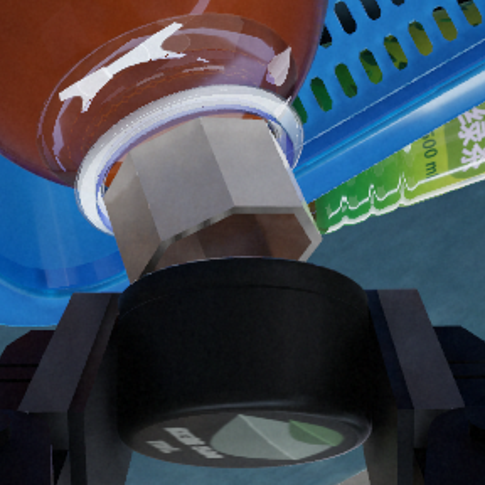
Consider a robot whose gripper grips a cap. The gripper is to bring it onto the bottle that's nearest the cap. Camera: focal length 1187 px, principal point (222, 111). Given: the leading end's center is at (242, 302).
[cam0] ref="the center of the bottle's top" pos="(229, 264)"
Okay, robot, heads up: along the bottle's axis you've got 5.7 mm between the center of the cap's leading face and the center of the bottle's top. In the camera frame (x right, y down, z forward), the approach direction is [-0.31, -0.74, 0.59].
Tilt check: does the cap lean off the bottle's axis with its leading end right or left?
right

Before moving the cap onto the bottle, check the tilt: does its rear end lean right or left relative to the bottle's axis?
left

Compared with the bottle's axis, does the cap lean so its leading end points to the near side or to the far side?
near side

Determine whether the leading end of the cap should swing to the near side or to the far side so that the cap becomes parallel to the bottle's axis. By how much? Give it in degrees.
far side, 6°

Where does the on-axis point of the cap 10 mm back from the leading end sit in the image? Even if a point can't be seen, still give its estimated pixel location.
(244, 382)

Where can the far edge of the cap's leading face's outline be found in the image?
(261, 341)

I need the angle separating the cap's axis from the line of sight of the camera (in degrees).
70°

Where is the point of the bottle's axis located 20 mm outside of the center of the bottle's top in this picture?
(284, 405)

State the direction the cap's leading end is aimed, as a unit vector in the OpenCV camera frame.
[-0.01, -0.87, 0.49]

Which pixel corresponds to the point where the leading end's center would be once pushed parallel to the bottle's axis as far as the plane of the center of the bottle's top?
(227, 264)
